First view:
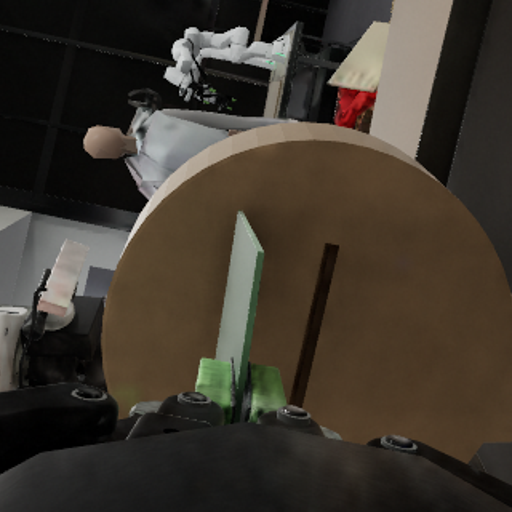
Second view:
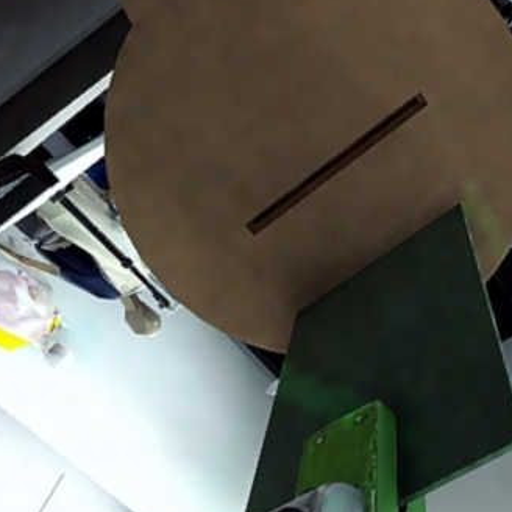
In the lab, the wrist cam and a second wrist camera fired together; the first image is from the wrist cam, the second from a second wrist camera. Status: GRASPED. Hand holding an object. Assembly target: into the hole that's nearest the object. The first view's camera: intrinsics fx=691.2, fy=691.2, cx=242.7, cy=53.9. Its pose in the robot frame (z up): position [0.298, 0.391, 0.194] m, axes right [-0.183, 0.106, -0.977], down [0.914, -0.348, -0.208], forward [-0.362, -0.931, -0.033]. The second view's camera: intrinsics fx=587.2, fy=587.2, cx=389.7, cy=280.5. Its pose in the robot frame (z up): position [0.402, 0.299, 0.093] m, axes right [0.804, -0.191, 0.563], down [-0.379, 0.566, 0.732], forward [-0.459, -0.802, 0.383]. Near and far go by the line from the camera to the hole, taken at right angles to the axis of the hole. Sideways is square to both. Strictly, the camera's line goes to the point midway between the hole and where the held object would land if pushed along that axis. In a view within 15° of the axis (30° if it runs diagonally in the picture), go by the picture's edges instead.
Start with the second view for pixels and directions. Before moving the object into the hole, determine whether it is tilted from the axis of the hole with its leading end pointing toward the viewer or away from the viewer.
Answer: Toward

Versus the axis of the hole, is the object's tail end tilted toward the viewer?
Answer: No

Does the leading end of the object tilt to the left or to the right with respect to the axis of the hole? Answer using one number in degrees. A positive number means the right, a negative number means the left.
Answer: +13

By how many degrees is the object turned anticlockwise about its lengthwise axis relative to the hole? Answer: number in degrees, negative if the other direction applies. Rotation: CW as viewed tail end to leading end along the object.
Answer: +3

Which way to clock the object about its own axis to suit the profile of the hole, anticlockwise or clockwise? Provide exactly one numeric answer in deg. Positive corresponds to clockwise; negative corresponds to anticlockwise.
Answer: +3

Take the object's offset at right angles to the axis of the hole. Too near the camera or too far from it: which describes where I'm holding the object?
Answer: Too far from it.

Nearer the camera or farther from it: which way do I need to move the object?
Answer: Nearer the camera.
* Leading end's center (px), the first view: (223, 317)
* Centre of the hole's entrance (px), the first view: (309, 344)
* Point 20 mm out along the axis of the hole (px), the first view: (315, 372)
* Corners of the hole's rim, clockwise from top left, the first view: (325, 242), (339, 245), (293, 444), (280, 441)
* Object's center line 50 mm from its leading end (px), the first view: (225, 354)
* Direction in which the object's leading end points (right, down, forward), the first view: [-0.04, 0.15, 0.99]
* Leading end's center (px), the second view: (375, 261)
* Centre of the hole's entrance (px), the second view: (336, 165)
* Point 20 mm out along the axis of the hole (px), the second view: (341, 174)
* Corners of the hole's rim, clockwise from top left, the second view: (244, 225), (420, 91), (428, 104), (254, 236)
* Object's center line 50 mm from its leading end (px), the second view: (371, 334)
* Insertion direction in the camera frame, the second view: [-0.18, -0.34, 0.92]
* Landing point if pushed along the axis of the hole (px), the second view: (370, 252)
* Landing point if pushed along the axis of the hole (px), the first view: (224, 303)

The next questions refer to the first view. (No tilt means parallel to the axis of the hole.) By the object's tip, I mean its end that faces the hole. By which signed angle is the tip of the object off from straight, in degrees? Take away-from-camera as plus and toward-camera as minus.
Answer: +14°

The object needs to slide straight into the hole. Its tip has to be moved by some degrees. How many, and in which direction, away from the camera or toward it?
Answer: 14 degrees, toward the camera.

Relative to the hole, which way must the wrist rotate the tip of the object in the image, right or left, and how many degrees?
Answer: Right, 3 degrees
